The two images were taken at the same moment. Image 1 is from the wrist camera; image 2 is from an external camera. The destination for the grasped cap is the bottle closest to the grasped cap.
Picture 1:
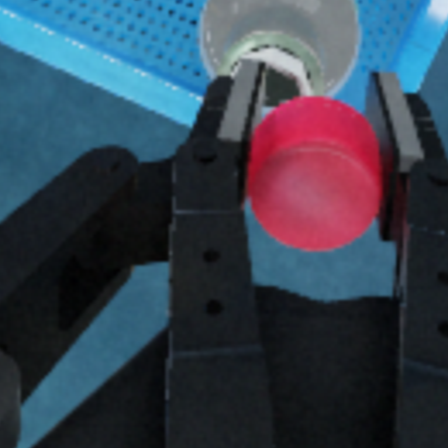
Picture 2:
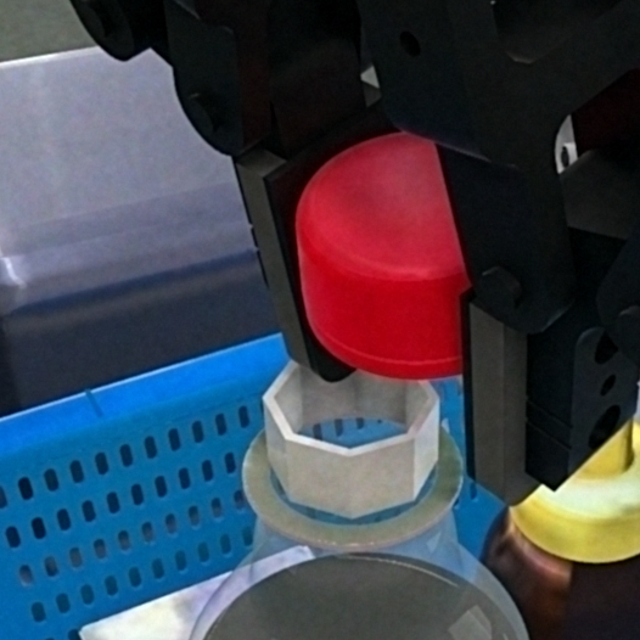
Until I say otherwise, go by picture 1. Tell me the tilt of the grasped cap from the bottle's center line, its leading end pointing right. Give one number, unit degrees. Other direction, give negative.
-1

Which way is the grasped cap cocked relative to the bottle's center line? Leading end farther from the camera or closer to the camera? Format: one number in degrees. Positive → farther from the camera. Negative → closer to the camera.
-9

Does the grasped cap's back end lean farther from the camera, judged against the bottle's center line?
yes

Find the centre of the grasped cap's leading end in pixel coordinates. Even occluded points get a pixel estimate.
x=314, y=152

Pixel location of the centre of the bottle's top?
x=266, y=105

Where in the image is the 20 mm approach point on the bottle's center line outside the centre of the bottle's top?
x=259, y=139

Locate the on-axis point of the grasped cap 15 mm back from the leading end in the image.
x=314, y=196

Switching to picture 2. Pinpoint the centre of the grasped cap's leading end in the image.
x=425, y=294

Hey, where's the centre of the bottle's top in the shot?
x=351, y=397

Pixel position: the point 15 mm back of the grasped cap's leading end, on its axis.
x=416, y=203

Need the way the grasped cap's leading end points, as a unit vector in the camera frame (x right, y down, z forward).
[0.01, 0.64, 0.77]

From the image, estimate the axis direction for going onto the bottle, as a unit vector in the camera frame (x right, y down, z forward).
[-0.07, 0.73, 0.68]

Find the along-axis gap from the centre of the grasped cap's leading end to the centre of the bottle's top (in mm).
25.0 mm

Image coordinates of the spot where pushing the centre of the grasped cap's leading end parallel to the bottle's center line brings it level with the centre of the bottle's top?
x=423, y=439

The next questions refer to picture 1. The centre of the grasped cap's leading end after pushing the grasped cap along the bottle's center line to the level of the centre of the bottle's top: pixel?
x=314, y=107

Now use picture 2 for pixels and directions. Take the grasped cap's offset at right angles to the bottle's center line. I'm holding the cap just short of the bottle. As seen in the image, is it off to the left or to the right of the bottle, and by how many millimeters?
To the right, 10.2 mm

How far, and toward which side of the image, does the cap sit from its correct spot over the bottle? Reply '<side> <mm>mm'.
right 10.2mm
